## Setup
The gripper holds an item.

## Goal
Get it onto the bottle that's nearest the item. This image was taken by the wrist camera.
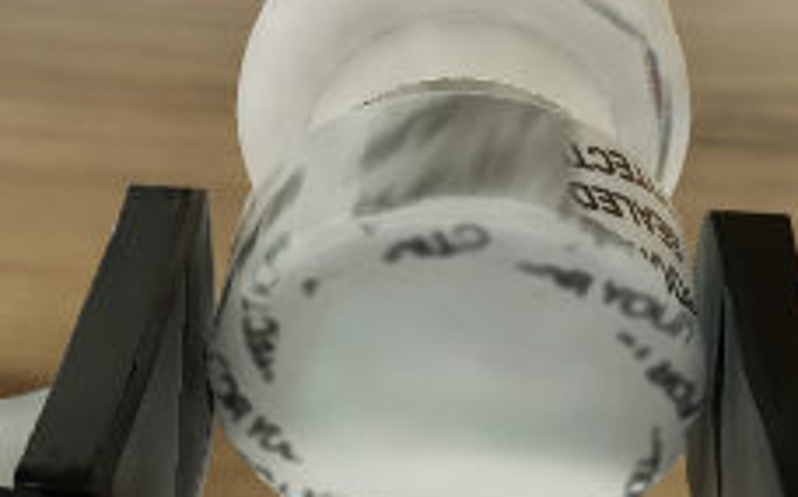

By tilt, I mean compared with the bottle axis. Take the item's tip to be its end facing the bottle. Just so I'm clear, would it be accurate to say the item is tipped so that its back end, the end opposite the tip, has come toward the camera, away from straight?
No

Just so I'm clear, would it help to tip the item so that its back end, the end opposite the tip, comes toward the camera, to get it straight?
Yes
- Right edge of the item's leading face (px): (682, 270)
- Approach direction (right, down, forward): [0.01, -0.46, 0.89]
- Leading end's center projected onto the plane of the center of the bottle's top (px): (460, 236)
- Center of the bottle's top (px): (459, 234)
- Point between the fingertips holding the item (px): (459, 279)
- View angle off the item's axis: 42 degrees
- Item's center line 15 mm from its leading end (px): (454, 387)
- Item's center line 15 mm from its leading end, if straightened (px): (455, 364)
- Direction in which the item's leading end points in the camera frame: [0.02, -0.59, 0.80]
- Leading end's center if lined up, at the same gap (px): (458, 258)
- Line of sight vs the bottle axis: 32 degrees
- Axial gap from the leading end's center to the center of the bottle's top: 4.1 mm
